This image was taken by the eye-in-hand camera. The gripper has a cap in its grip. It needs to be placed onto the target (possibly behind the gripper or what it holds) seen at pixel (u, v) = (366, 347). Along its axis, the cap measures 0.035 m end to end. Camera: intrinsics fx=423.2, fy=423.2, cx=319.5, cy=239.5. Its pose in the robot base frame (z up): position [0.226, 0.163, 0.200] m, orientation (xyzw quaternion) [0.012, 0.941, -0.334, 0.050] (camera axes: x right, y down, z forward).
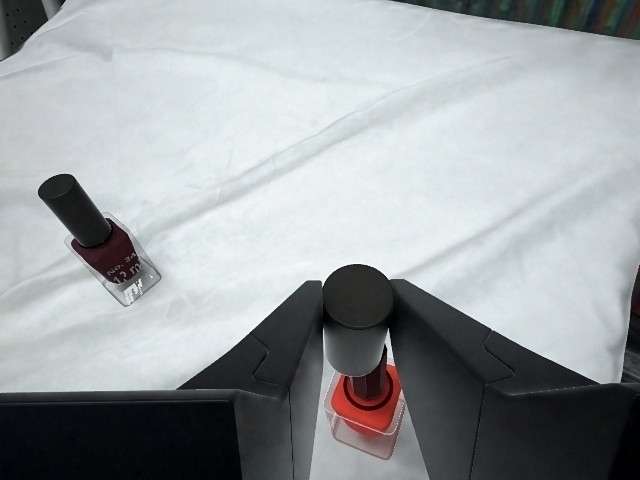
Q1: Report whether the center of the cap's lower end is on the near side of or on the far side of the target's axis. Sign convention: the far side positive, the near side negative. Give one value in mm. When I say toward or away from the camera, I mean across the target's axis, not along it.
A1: -2.9

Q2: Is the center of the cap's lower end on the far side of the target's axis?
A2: no

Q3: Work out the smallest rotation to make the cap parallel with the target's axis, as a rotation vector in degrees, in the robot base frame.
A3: [4, 4, 0]

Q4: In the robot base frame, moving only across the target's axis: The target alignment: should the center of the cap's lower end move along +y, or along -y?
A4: -y

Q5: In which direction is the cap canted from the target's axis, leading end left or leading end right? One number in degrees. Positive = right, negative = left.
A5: -4

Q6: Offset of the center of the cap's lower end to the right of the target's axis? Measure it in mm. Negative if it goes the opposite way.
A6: -4.0

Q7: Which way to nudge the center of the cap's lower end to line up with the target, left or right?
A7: right

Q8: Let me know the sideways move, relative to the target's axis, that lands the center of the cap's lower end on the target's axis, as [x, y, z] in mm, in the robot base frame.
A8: [-3.9, -3.0, 0.0]

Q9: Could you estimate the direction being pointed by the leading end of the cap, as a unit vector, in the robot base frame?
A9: [0.07, -0.07, -1.00]

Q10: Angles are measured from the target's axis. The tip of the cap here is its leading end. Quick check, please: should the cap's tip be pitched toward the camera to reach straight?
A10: Yes

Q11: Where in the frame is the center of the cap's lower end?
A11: (353,348)

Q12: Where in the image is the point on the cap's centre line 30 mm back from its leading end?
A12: (357,303)

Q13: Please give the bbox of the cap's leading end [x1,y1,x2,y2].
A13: [325, 322, 381, 377]

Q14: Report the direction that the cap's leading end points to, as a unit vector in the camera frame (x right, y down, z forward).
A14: [0.04, 0.57, 0.82]

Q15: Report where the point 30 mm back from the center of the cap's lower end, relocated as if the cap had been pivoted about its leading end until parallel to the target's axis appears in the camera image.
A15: (348,295)
